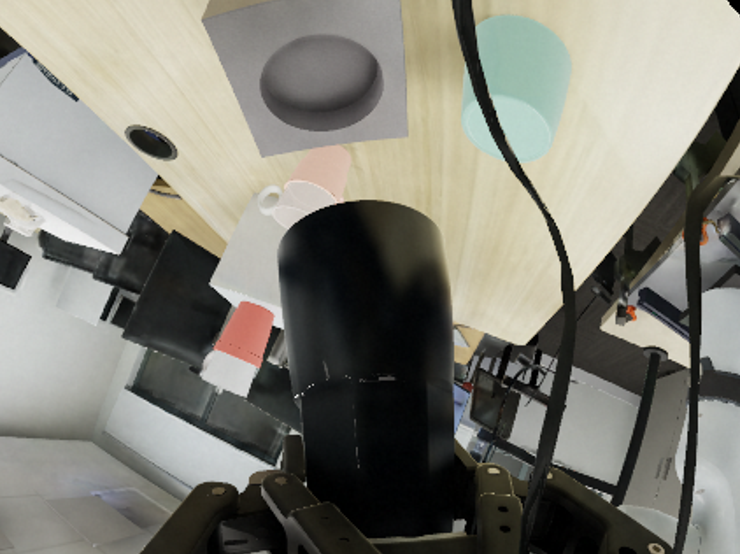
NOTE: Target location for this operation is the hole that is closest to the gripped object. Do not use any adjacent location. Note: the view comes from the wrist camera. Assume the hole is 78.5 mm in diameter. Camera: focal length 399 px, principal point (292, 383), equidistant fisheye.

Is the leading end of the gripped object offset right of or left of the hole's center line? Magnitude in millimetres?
right, 8.0 mm
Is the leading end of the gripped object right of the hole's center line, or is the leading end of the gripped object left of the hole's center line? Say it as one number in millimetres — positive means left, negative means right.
-8.0
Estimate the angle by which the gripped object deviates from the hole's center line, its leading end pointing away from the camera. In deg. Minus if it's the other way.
0
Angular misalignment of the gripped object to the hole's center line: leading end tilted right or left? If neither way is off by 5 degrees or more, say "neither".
neither
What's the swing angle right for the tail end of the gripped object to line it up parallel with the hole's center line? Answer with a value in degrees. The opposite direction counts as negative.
1
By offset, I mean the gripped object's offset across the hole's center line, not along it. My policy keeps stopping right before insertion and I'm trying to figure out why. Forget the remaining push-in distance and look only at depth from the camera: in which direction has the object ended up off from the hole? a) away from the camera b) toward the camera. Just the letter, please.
a
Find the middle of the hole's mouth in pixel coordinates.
(322, 86)
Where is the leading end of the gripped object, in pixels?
(361, 254)
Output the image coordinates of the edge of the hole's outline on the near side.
(312, 35)
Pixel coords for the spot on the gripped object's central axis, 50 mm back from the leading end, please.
(371, 356)
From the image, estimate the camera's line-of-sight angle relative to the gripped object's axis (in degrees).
56 degrees
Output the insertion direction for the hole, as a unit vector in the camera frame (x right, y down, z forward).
[-0.02, -0.96, 0.28]
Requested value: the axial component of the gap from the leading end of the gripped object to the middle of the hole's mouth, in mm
131.2 mm
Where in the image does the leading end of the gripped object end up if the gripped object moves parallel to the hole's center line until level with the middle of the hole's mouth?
(337, 97)
